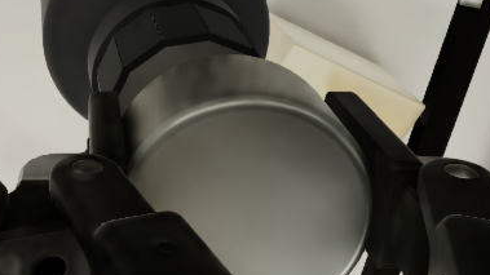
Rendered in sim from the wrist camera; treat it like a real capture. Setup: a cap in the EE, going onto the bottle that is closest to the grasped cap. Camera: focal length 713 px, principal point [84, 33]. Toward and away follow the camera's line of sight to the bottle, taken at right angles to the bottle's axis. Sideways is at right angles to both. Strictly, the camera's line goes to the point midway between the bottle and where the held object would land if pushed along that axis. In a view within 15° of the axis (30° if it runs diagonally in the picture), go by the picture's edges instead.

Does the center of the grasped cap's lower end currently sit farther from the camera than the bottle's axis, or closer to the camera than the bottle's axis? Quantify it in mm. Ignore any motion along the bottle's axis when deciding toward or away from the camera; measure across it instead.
farther, 2.6 mm
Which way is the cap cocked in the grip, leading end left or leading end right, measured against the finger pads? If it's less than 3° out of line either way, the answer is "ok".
ok
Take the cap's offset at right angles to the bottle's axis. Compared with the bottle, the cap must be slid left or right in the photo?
Left
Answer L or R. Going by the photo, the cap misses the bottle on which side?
R
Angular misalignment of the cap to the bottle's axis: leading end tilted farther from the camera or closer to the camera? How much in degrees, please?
farther, 6°
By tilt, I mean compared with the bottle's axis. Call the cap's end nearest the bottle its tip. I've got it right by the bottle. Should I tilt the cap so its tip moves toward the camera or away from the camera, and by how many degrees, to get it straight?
Tip toward the camera, 6°
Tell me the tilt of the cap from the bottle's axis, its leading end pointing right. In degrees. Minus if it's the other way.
4
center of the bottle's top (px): [193, 117]
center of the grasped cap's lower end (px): [224, 161]
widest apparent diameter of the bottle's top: 179 px
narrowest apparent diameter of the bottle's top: 155 px
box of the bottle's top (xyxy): [105, 34, 280, 193]
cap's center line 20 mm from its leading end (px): [240, 208]
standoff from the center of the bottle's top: 18.3 mm
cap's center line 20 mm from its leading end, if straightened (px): [250, 214]
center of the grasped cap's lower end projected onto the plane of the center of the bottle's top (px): [205, 121]
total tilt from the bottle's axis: 7°
